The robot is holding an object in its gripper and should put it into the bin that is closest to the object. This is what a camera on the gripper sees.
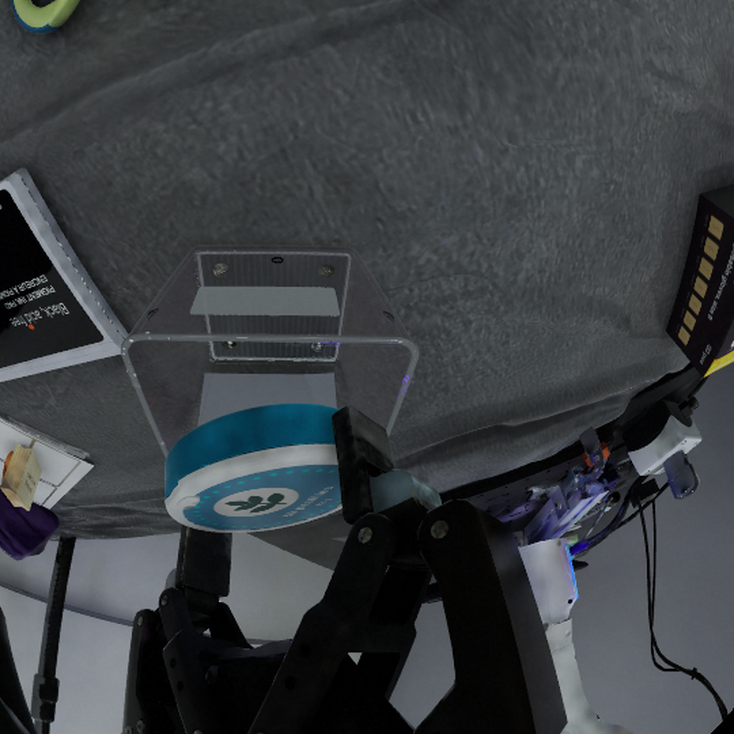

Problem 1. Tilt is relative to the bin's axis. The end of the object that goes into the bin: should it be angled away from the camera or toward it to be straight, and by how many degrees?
Away from the camera, 4°
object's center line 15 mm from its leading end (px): (273, 490)
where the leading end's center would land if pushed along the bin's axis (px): (267, 427)
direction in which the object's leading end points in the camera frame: [-0.21, -0.73, 0.65]
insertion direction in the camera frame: [-0.01, -0.69, 0.72]
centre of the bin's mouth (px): (269, 428)
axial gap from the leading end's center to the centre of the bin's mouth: 12.1 mm
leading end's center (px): (266, 454)
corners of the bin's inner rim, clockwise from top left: (120, 340), (418, 344), (367, 479), (177, 476)

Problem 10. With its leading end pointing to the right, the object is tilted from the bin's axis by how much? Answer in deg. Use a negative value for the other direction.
-12
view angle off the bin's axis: 57 deg
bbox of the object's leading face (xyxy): [167, 399, 361, 490]
